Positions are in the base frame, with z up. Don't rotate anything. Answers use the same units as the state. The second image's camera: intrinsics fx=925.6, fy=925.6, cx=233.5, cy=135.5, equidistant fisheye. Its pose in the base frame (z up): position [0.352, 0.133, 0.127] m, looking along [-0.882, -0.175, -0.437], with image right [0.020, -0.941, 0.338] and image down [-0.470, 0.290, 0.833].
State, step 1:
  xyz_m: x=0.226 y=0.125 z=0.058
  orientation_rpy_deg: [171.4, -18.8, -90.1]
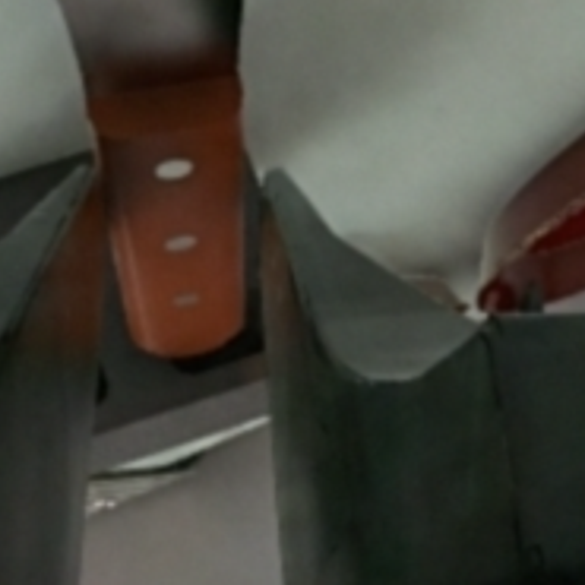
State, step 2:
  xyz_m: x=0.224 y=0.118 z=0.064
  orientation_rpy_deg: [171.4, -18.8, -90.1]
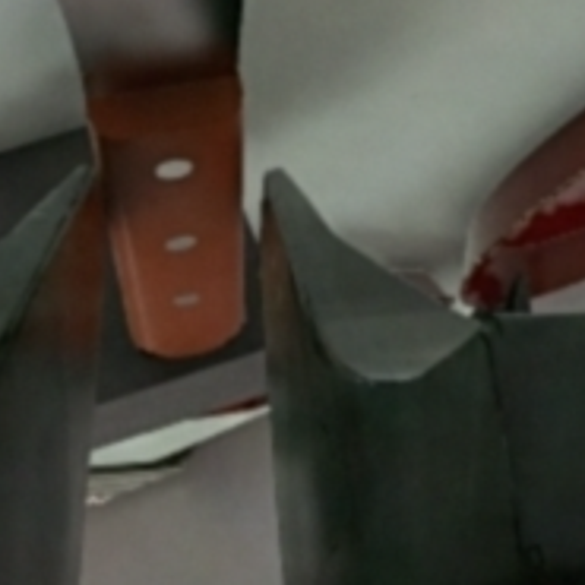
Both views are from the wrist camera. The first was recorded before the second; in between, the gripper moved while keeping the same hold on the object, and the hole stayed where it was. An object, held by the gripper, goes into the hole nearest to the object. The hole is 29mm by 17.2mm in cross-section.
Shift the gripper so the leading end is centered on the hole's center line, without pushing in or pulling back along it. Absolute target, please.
x=0.224 y=0.117 z=0.061

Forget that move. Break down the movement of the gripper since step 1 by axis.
x=-0.002 y=-0.007 z=0.006

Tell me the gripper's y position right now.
0.118 m

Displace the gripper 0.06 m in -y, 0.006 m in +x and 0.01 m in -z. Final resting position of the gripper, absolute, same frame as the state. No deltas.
x=0.230 y=0.058 z=0.054
